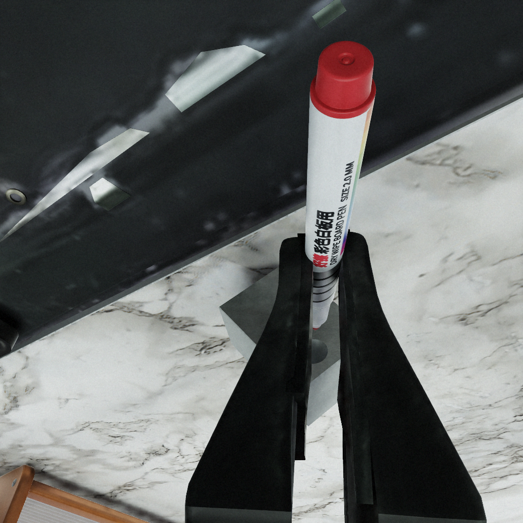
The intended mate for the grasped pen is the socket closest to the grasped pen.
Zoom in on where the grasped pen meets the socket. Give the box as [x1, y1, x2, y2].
[250, 240, 390, 380]
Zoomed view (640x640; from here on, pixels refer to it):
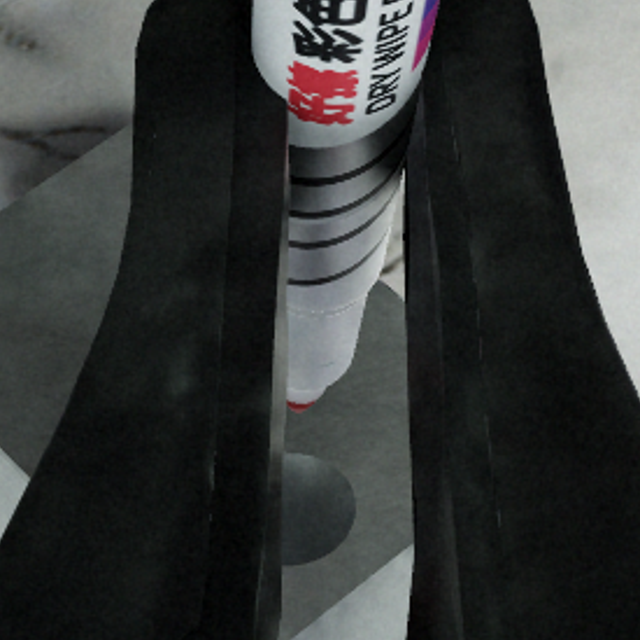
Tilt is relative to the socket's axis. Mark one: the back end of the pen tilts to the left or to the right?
right
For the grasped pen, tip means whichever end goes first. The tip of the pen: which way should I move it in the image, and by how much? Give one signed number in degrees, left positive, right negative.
-5°
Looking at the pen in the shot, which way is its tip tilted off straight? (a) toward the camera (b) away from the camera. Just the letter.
b
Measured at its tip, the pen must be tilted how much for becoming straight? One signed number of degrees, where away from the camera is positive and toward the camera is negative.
-20°
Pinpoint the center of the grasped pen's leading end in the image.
(297, 404)
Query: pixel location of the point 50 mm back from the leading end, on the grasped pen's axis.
(324, 175)
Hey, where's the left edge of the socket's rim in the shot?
(222, 518)
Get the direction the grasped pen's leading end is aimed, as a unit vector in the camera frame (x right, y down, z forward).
[0.06, 0.43, 0.90]
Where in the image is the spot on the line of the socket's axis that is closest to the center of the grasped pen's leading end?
(271, 407)
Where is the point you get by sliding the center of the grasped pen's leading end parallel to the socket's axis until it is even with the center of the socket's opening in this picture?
(313, 506)
